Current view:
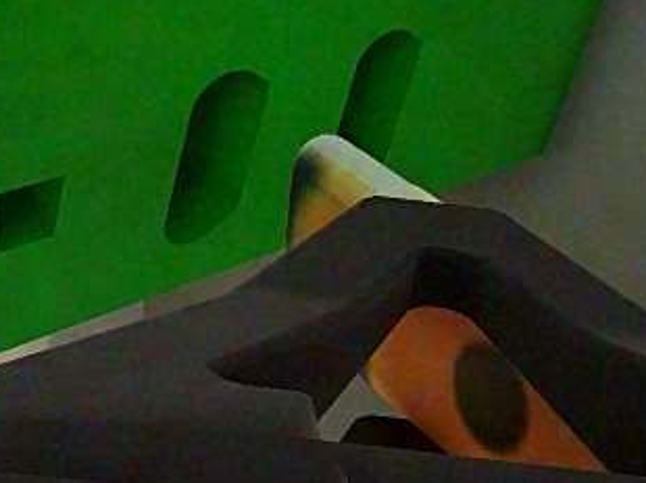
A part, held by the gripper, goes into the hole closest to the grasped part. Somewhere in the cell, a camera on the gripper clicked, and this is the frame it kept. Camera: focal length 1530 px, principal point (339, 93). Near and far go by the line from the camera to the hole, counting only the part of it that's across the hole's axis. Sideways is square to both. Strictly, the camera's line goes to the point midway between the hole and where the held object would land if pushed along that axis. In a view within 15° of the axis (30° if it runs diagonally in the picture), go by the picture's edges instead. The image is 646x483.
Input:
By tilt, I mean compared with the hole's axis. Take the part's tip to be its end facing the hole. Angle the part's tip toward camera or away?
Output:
toward
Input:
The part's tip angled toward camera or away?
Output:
away
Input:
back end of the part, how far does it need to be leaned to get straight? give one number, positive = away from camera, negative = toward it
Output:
+16°
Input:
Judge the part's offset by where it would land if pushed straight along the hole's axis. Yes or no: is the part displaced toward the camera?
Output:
No
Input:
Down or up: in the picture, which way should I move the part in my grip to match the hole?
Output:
down
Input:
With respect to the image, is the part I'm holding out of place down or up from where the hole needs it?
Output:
up
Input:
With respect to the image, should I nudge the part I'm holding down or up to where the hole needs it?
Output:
down
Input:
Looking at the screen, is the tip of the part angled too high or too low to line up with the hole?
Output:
Too low
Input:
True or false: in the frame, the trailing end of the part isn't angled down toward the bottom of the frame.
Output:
True
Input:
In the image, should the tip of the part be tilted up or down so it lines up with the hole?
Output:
up
